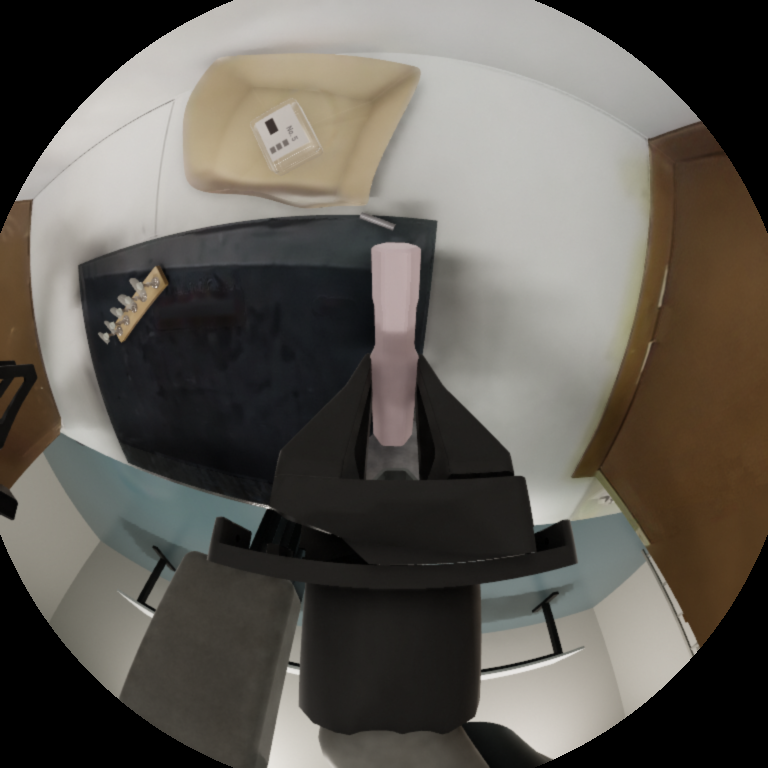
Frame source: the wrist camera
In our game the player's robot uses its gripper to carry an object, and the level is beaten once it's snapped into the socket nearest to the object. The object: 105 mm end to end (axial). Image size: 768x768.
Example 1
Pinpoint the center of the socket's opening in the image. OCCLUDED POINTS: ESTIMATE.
(394,482)

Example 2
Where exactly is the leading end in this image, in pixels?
(392,434)

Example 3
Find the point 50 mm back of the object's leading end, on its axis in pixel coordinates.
(394,362)

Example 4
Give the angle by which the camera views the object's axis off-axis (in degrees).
42 degrees

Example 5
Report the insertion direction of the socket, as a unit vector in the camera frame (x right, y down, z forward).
[0.05, 0.91, 0.42]

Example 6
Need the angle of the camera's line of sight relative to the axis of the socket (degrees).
45 degrees

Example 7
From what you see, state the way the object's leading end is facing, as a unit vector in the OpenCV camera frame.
[0.00, 0.79, 0.61]

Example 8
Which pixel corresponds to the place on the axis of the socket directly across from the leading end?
(393,434)

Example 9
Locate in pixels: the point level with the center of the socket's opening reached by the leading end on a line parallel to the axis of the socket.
(394,482)

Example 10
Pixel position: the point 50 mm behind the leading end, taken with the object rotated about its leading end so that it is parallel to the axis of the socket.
(389,352)

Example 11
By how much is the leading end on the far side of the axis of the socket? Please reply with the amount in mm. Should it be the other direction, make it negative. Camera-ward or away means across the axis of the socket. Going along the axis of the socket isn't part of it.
0

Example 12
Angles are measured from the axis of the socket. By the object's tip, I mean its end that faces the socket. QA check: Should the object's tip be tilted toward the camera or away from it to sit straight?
The tip should be tilted 13° toward the camera.

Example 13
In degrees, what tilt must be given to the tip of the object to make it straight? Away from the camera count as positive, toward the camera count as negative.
-13°

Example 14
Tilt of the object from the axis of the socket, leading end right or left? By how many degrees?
left, 2 degrees

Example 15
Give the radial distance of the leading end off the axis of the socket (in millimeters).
0 mm
